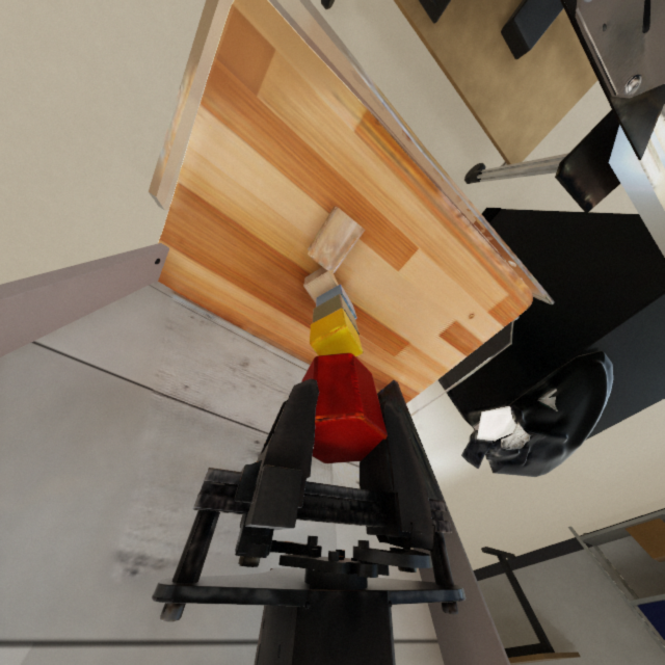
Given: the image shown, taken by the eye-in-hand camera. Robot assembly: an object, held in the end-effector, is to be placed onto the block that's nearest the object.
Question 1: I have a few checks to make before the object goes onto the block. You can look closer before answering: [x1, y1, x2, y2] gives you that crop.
[250, 280, 440, 470]
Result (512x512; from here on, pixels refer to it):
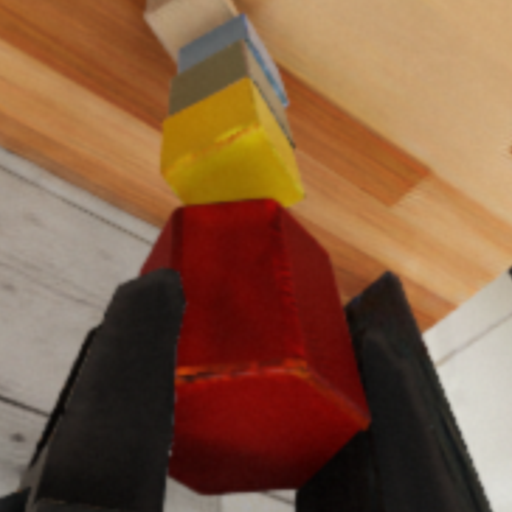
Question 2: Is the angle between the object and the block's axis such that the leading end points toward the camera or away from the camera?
toward
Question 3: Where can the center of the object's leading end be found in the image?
[234, 263]
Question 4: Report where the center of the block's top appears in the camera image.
[234, 187]
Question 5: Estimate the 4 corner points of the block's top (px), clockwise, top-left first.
[157, 174], [259, 122], [307, 200], [211, 244]
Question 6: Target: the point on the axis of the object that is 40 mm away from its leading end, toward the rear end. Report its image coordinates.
[245, 436]
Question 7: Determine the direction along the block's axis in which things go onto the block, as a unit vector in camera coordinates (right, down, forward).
[-0.05, -0.52, 0.86]
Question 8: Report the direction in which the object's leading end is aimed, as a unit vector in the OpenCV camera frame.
[-0.03, -0.56, 0.83]
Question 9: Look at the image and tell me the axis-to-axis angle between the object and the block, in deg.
3 degrees
